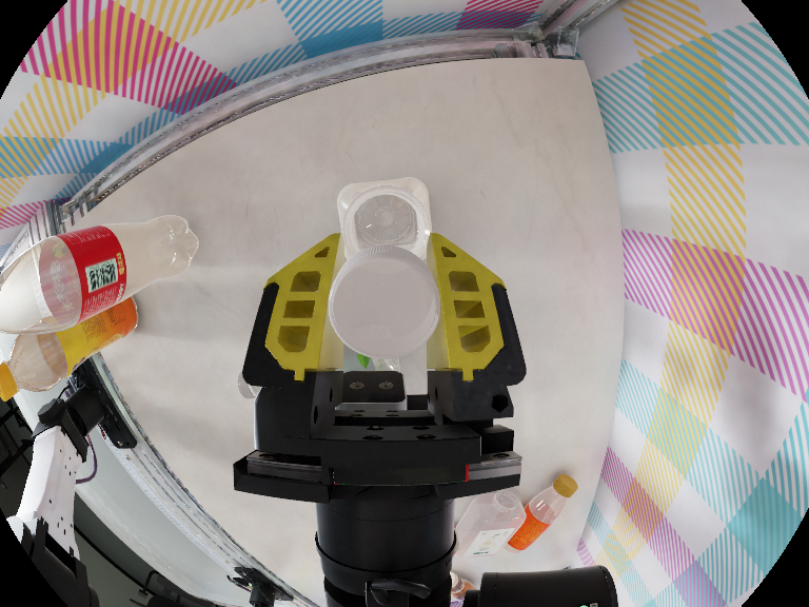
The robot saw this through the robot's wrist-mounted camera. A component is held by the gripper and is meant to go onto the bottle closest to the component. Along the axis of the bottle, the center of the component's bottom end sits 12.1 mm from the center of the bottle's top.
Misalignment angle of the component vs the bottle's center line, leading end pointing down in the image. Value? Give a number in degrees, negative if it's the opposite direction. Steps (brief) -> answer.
Leading end at (384, 296)
10 mm back along its center line: (384, 305)
If it were straight, that would be at (384, 304)
The difference has a component of 1.1 px down in the image
At about 2.64 px/mm, that's 1.1 / 2.64 = 0.4 mm
Its back end leans asin(0.4 / 10) = 2° that way, so its leading end points up in the image
Answer: -2
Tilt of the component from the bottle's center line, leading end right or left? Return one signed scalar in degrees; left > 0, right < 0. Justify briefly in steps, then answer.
Leading end at (384, 296)
10 mm back along its center line: (384, 305)
If it were straight, that would be at (384, 304)
The difference has a component of 0.4 px left
At about 2.78 px/mm, that's 0.4 / 2.78 = 0.1 mm
Its back end leans asin(0.1 / 10) = 1° that way, so its leading end points right
Answer: -1
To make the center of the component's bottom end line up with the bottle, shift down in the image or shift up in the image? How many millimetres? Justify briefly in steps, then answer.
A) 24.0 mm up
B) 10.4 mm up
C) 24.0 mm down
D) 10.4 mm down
Leading end at (384, 296), bottle at (385, 231)
Gap along the axis ≈ 12.1 mm
Pushed straight on, it lands at (384, 288)
Its miss has a component of 56.4 px down in the image
Scale that way ≈ 2.35 px/mm
Offset = 56.4 / 2.35 = 24.0 mm
Answer: A
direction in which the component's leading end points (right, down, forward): [-0.05, -0.35, 0.94]
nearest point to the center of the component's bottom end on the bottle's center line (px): (386, 234)
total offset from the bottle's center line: 24.0 mm
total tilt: 3°
